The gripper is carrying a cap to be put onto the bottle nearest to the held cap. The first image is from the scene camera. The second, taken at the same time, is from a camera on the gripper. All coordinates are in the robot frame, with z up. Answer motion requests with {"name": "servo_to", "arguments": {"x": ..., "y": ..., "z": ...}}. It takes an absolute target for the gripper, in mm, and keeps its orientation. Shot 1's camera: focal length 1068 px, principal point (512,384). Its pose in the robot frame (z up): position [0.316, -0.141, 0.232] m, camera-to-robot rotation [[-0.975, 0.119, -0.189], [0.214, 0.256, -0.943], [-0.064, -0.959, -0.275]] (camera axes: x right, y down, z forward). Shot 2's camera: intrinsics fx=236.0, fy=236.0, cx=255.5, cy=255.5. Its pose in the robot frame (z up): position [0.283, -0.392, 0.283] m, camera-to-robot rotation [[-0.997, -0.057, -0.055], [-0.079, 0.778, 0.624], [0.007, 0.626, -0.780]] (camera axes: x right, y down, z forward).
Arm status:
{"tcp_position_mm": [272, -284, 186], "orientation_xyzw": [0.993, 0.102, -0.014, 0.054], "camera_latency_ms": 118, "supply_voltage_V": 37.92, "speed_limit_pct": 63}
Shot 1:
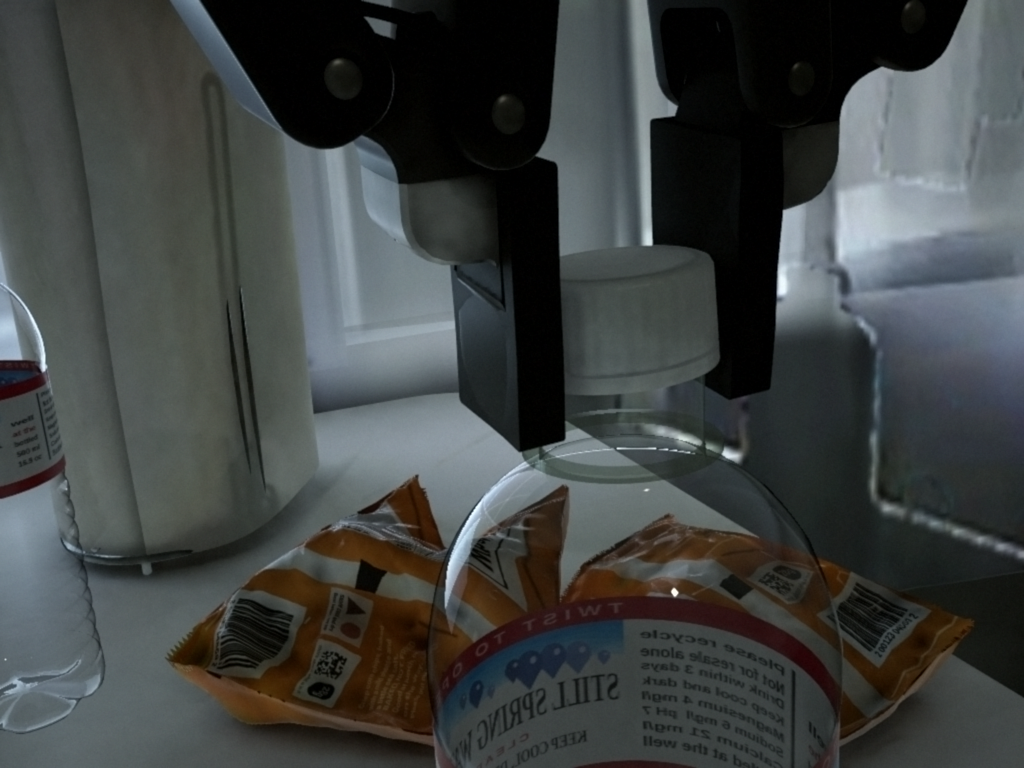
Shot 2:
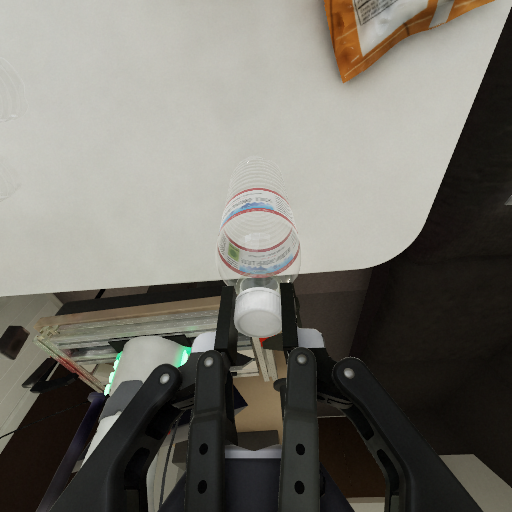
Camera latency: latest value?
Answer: 118 ms

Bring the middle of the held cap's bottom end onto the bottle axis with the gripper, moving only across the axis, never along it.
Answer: {"name": "servo_to", "arguments": {"x": 272, "y": -284, "z": 186}}
